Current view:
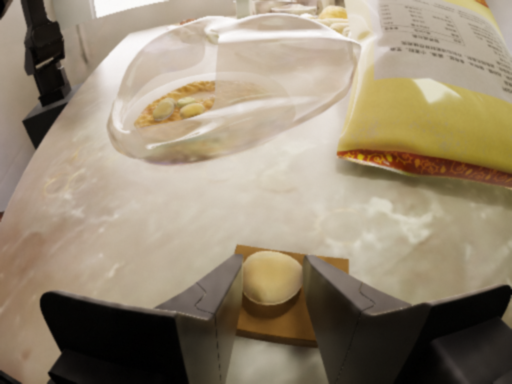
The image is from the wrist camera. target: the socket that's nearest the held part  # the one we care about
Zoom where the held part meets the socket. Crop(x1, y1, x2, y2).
crop(200, 230, 340, 370)
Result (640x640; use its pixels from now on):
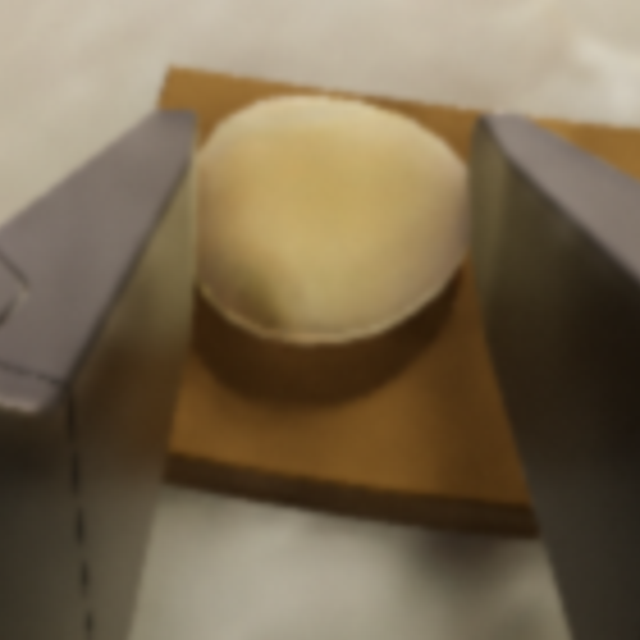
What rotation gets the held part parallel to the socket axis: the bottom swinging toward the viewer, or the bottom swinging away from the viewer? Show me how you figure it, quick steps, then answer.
Bottom at (324, 239)
10 mm back along its center line: (331, 174)
If it were straight, that would be at (326, 189)
The difference has a component of 16.0 px away from the viewer
At about 9.6 px/mm, that's 16.0 / 9.6 = 1.7 mm
Its tail end leans asin(1.7 / 10) = 10° that way, so its bottom points toward the viewer
=> away
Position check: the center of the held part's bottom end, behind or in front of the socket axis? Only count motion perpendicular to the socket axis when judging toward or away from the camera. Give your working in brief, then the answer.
Bottom at (324, 239), socket at (316, 278)
Gap along the axis ≈ 15.1 mm
Pushed straight in, it lands at (321, 300)
Its miss has a component of 21.9 px toward the viewer
Scale that way ≈ 8.3 px/mm
Offset = 21.9 / 8.3 = 2.6 mm
=> in front
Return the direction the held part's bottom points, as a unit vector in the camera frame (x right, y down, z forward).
[-0.03, 0.83, 0.56]
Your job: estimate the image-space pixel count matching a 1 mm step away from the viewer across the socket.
8.2
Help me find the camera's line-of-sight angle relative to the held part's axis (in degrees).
36°
